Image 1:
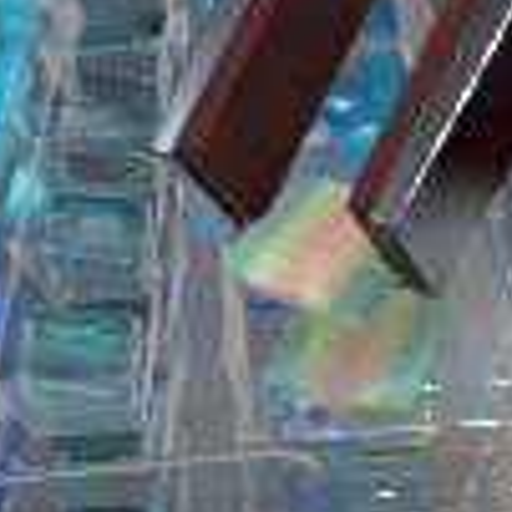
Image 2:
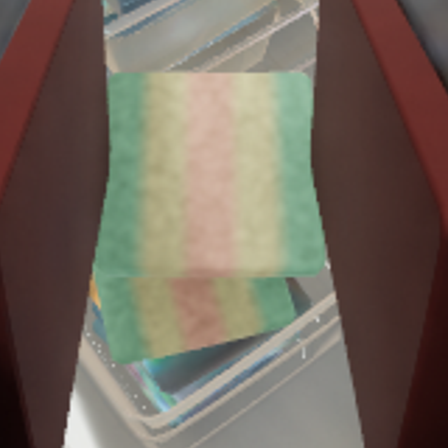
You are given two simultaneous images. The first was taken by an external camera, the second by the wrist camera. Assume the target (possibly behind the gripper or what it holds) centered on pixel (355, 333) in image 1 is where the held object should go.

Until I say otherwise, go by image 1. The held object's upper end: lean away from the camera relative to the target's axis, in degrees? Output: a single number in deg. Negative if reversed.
0
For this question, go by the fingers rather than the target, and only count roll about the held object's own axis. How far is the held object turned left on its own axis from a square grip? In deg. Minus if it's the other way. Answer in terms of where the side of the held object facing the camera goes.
0
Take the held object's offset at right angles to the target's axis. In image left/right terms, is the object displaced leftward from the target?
Yes
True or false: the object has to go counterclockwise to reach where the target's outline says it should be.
True.
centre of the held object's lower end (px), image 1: (328,253)
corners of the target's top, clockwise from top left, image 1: (306,270), (448,294), (413,408), (260,374)
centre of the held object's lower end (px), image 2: (210,177)
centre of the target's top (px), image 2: (183,253)
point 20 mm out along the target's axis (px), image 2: (178,173)
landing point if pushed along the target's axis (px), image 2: (209,239)
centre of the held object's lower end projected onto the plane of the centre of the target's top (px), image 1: (331,334)
